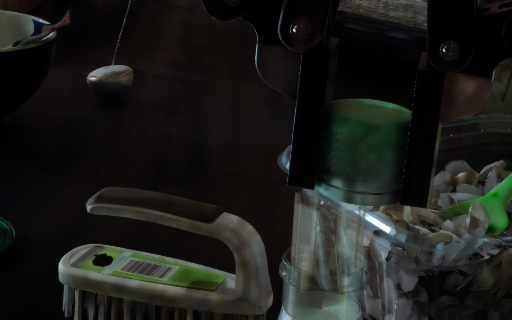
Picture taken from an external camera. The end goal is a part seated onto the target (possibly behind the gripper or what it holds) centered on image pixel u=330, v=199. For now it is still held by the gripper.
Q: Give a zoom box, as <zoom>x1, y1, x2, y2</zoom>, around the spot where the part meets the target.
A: <zoom>240, 40, 440, 240</zoom>
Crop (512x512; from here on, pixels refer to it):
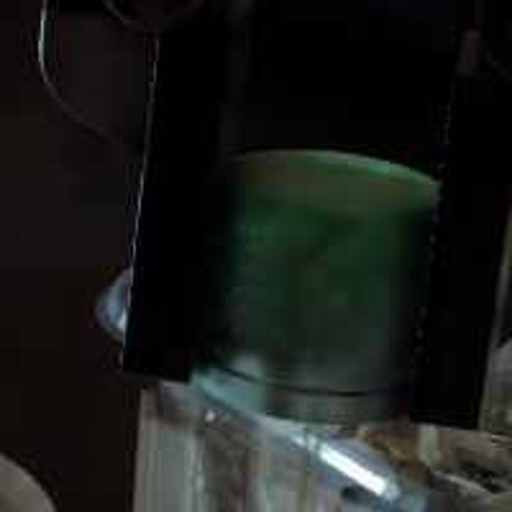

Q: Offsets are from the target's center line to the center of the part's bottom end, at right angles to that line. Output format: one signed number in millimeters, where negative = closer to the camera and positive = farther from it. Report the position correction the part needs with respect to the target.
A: -2

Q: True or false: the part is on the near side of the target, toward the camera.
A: False

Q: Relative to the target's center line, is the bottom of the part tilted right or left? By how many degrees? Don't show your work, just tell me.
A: 2° left

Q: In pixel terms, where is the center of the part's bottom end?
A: x=309, y=383

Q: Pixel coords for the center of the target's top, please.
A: x=230, y=409

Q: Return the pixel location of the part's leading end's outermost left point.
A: x=192, y=370

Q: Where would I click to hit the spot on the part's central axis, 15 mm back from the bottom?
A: x=324, y=250

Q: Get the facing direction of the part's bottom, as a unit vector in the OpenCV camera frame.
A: [-0.08, 0.94, 0.32]

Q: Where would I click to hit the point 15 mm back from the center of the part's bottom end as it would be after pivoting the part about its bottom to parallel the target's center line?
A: x=320, y=250

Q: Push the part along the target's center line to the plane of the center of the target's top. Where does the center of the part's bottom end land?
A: x=306, y=410

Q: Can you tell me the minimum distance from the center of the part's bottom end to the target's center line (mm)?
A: 8
